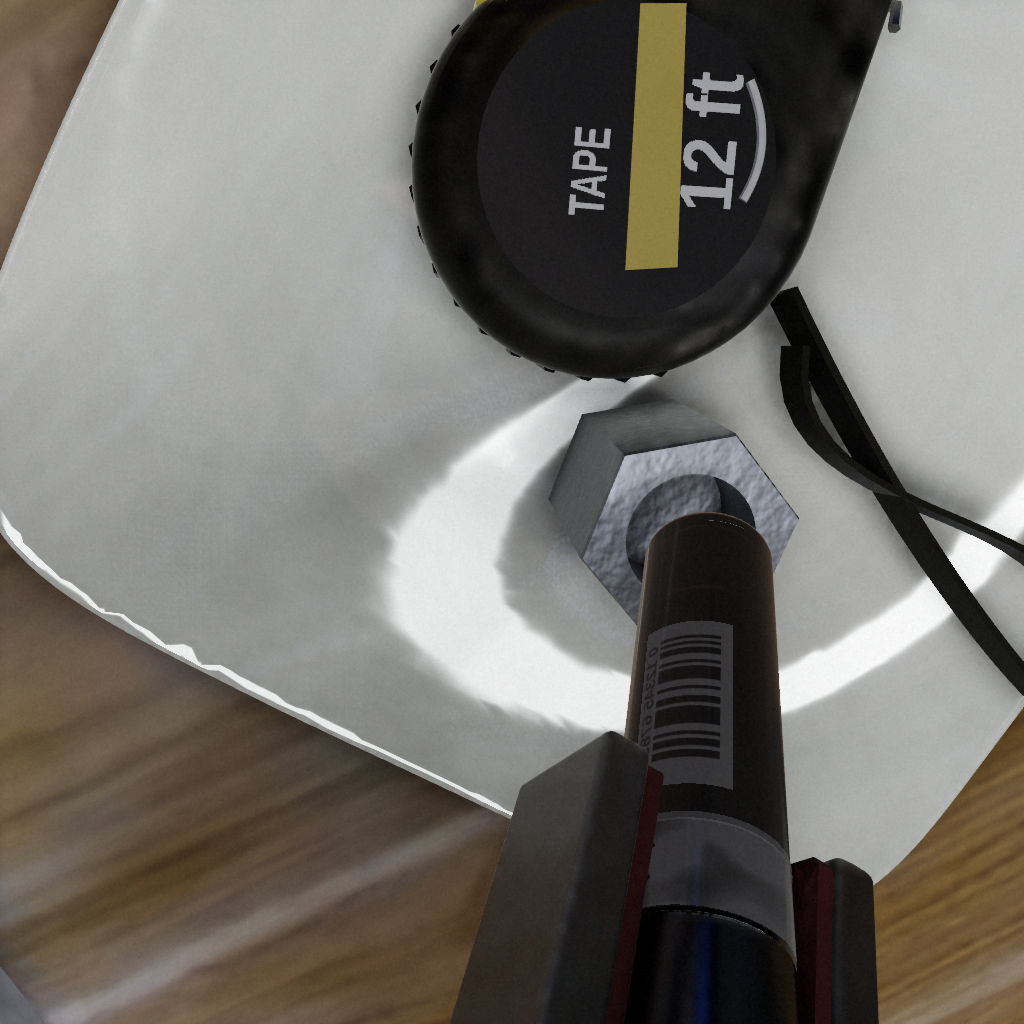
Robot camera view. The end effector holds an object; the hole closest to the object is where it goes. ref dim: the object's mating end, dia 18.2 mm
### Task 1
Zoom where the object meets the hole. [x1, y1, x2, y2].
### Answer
[424, 380, 1024, 980]
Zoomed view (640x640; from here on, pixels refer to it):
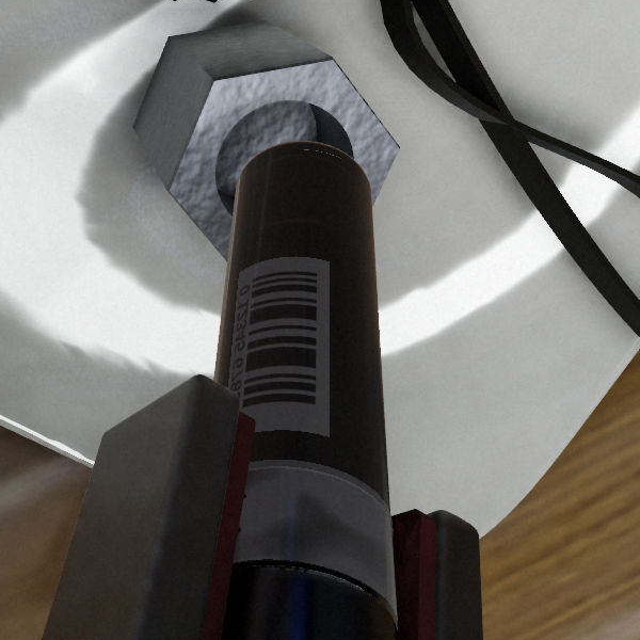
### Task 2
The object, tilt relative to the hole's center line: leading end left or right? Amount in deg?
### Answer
right, 15°
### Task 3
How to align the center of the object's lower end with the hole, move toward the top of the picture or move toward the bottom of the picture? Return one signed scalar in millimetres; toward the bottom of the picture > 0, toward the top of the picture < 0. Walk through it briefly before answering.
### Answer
Leading end at (302, 189), hole at (285, 169)
Gap along the axis ≈ 11.0 mm
Pushed straight in, it lands at (280, 166)
Its miss has a component of 3.2 px toward the top of the picture
Scale that way ≈ 6.5 px/mm
Offset = 3.2 / 6.5 = 0.5 mm
Answer: 0.5
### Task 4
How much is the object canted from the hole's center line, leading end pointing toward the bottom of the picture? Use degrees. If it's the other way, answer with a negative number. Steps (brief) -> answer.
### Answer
Leading end at (302, 189)
50 mm back along its center line: (293, 517)
If it were straight, that would be at (467, 360)
The difference has a component of 185.0 px toward the bottom of the picture
At about 9.49 px/mm, that's 185.0 / 9.49 = 19.5 mm
Its back end leans asin(19.5 / 50) = 23° that way, so its leading end points toward the top of the picture
Answer: -23
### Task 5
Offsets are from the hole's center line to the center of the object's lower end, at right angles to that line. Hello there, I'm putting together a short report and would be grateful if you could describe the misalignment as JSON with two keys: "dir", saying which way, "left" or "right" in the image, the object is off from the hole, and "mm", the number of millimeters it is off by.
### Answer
{"dir": "left", "mm": 0.6}
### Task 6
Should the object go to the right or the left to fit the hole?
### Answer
It should go to the right.
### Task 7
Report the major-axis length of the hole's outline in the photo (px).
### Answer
143 px
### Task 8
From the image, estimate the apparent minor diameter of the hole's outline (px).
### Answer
131 px
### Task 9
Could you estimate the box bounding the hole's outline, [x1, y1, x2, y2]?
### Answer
[215, 100, 353, 236]
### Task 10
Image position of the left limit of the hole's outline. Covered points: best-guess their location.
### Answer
(215, 171)
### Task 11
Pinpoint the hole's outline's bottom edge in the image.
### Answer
(281, 236)
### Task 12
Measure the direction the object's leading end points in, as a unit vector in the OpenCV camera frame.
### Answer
[0.18, -0.61, 0.77]
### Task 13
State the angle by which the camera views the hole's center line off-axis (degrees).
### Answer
23°
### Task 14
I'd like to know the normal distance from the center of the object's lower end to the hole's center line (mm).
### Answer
0.8 mm
